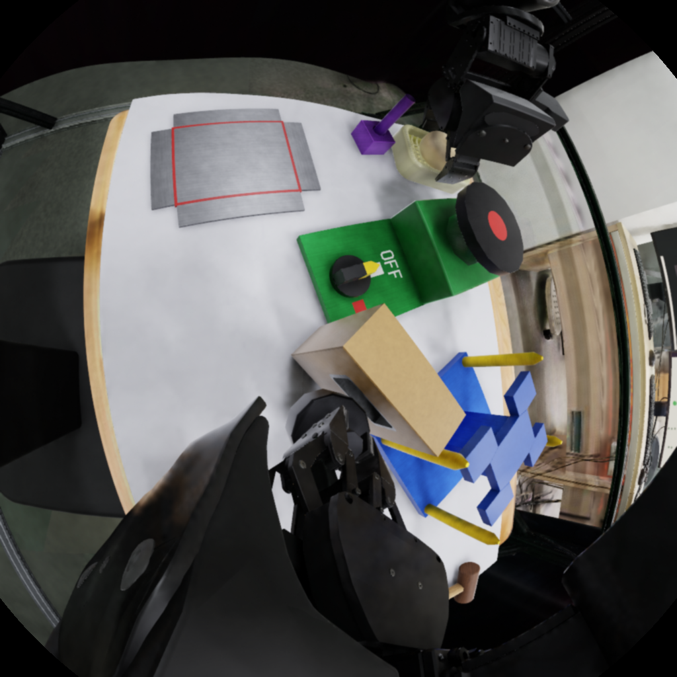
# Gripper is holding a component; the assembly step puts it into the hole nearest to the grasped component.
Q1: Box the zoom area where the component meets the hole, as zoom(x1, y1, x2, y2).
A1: zoom(300, 340, 440, 480)
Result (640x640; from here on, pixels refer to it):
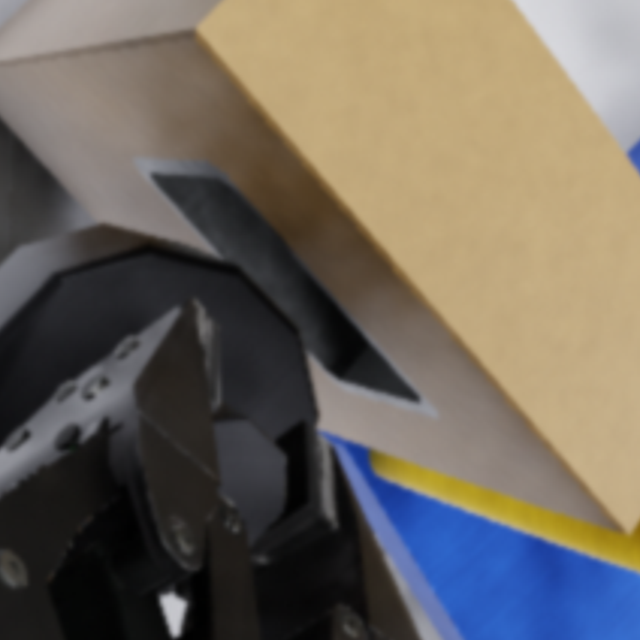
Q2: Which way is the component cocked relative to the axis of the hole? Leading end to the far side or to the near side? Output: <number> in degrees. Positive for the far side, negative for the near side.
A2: -6
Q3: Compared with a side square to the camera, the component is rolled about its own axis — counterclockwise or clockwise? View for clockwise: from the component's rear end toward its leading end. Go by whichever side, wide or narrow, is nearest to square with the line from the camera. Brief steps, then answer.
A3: Across its leading end, its midline runs from [201, 243] to [279, 325]
Square to the camera, that would run from [196, 243] to [285, 326]
So it's rolled about 22° clockwise
Final answer: clockwise
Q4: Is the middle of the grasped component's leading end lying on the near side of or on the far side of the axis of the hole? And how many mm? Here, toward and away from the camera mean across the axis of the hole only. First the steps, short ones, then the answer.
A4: Leading end at [240, 285], hole at [284, 289]
Gap along the axis ≈ 4.5 mm
Pushed straight in, it lands at [258, 265]
Its miss has a component of 0.4 px to the near side
Scale that way ≈ 1.56 px/mm
Offset = 0.4 / 1.56 = 0.3 mm
Final answer: near side, 0.3 mm
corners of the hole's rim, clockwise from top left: [144, 172], [223, 177], [427, 405], [334, 378]
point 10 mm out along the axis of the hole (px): [247, 332]
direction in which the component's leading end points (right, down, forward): [0.68, -0.68, 0.27]
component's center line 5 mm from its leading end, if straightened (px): [221, 306]
